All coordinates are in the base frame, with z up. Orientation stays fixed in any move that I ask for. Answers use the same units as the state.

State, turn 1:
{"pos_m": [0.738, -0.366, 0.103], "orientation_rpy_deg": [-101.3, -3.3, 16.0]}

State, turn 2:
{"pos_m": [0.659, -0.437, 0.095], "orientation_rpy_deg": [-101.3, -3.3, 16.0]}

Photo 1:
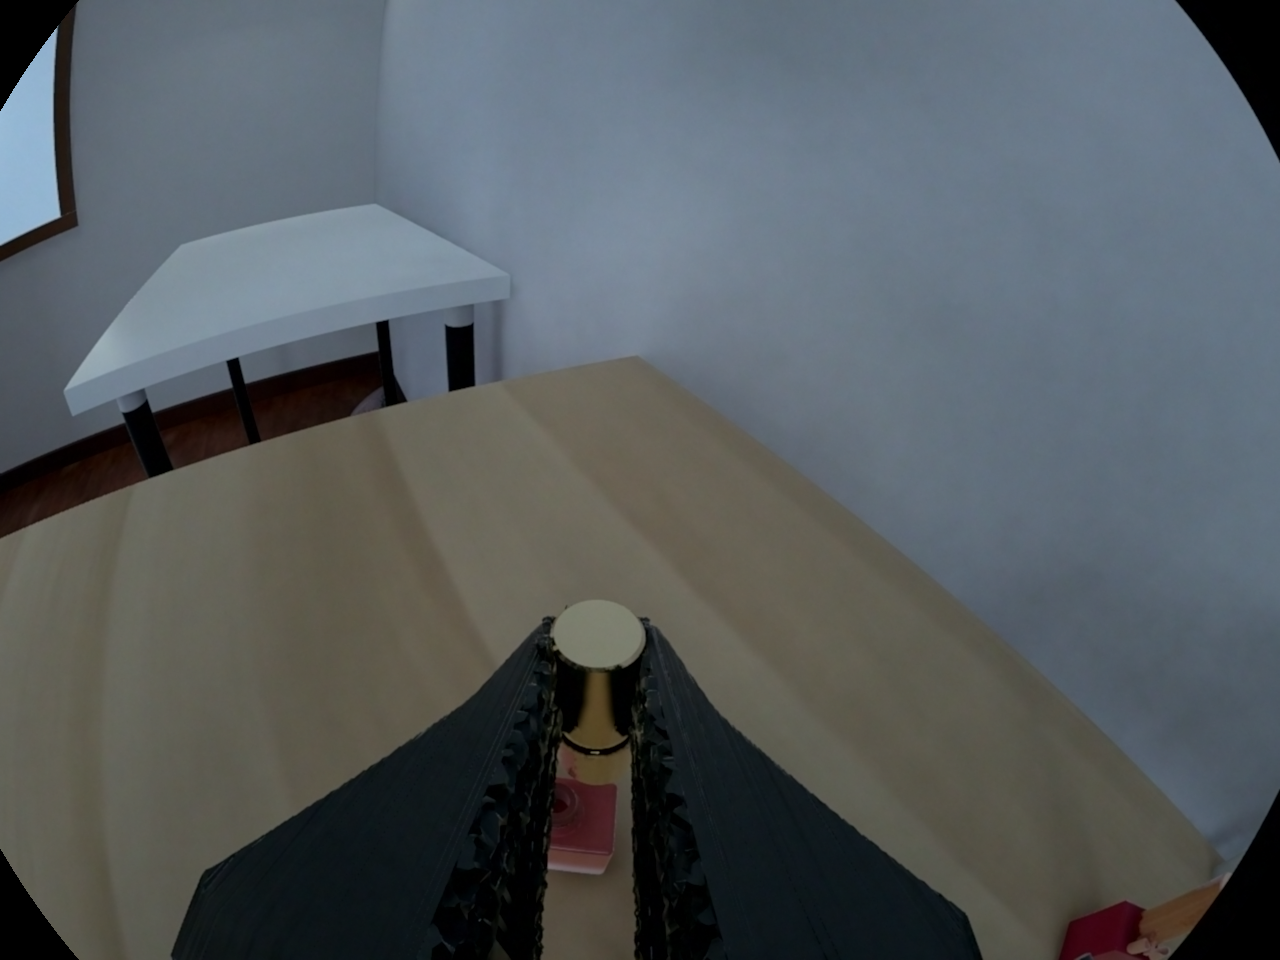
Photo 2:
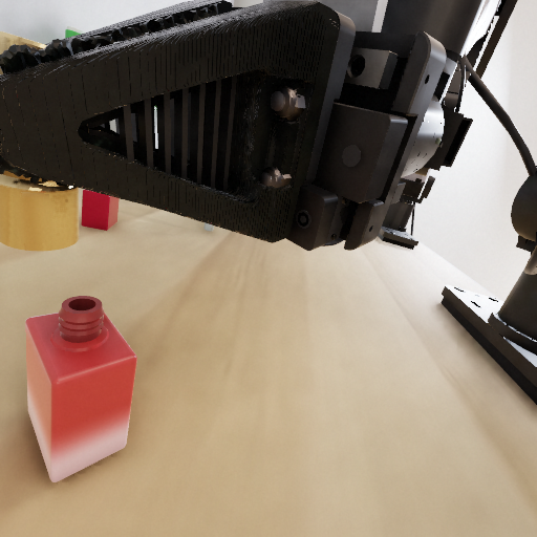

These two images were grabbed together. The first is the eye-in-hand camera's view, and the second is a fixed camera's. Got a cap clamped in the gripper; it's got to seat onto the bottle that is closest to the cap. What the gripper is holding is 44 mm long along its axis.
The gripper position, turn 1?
[0.738, -0.366, 0.103]
